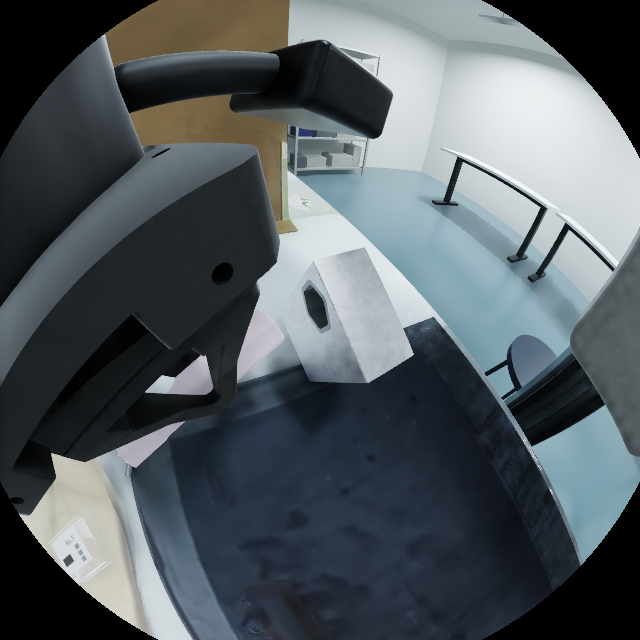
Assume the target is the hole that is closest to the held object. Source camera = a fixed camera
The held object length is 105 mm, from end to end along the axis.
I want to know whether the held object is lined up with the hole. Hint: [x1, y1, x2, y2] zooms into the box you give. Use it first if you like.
[160, 210, 390, 440]
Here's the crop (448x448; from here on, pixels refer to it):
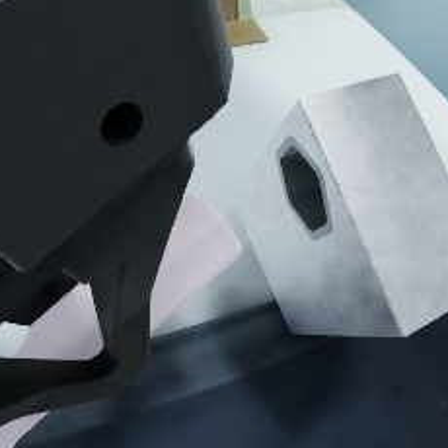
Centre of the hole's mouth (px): (302, 189)
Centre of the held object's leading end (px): (217, 223)
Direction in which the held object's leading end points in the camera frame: [0.69, -0.61, 0.39]
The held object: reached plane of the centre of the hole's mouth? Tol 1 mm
No
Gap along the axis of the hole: 26.4 mm
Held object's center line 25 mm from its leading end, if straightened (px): (128, 258)
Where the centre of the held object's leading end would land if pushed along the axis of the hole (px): (303, 190)
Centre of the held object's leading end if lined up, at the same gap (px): (216, 222)
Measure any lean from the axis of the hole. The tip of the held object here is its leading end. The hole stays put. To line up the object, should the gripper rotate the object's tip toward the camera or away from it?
Rotate the tip 3° toward the camera.
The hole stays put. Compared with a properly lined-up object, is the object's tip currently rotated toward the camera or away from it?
The tip is rotated 3° away from the camera.
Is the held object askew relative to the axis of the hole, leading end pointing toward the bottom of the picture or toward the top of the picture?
Up
